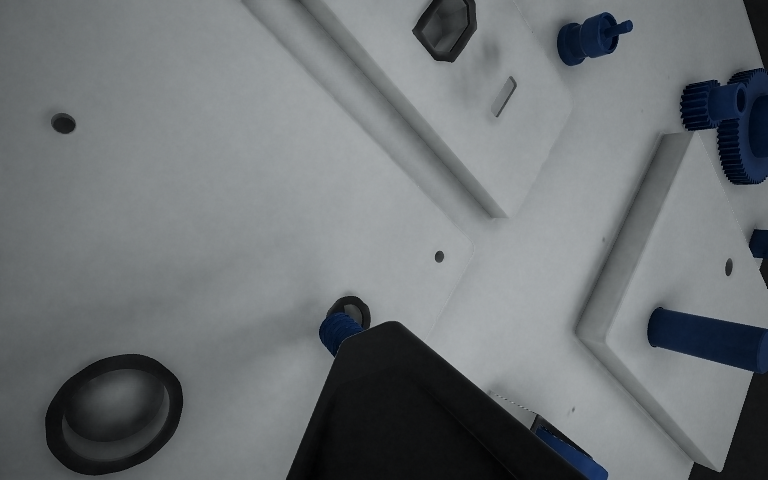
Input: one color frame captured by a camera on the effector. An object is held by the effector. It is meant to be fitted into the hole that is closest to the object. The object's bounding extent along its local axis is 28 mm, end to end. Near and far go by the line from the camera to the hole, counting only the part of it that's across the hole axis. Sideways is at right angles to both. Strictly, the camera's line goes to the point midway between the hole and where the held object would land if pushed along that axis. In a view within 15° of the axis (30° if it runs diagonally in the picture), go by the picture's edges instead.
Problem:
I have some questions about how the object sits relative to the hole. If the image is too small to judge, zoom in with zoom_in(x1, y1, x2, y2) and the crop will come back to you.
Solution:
zoom_in(250, 250, 400, 400)
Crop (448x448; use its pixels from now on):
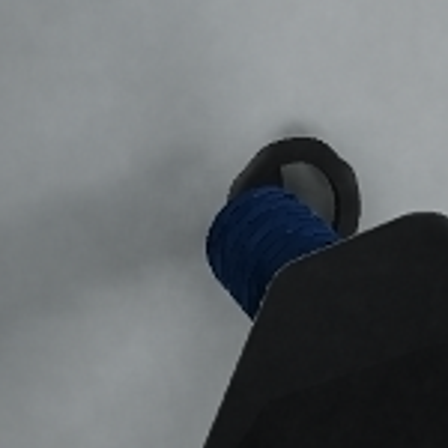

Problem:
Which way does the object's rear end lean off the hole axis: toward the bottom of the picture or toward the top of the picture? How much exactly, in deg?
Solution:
Down, 8.2°

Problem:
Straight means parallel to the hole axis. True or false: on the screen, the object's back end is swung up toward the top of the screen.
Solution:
False

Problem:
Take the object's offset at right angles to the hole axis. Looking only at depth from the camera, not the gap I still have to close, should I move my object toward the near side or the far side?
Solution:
Toward the far side.

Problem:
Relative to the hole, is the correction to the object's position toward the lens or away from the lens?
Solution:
Away from the lens
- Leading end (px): (256, 236)
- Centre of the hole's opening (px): (294, 216)
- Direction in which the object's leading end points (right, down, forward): [-0.46, -0.18, 0.87]
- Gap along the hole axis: 8 mm
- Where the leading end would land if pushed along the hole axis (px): (209, 212)
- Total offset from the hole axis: 8 mm
